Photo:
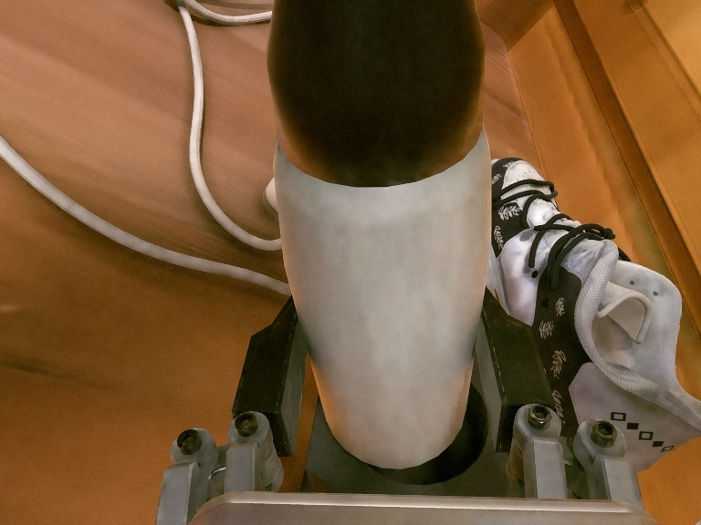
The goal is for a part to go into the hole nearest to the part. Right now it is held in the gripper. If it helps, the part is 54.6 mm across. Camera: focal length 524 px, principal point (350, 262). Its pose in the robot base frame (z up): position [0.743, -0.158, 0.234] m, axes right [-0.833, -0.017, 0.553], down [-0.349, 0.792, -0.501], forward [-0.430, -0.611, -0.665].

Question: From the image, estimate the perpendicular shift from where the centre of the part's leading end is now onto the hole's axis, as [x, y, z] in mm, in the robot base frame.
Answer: [-6.6, 0.8, 5.6]
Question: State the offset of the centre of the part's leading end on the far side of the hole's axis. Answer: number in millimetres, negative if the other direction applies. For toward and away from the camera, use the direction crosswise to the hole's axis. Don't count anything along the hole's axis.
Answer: 0.7
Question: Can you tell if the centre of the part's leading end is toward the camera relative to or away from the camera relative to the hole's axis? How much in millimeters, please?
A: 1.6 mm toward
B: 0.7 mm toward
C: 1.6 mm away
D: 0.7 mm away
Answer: D
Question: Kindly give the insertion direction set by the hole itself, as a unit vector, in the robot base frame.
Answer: [-0.62, 0.18, -0.76]
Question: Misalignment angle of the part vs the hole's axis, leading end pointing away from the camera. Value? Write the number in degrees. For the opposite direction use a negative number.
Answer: 5
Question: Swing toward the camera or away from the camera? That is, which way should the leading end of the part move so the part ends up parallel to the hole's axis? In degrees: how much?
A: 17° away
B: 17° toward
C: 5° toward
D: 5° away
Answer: C
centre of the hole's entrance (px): (416, 416)
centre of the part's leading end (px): (394, 403)
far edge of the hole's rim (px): (413, 359)
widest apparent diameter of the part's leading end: 136 px
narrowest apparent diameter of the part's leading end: 124 px
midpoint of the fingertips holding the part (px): (387, 277)
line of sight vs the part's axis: 27°
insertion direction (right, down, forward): [0.09, 0.74, 0.67]
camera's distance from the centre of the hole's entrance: 22.1 cm
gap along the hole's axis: 8.5 mm
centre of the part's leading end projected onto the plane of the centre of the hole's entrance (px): (394, 414)
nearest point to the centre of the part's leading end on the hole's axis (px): (416, 404)
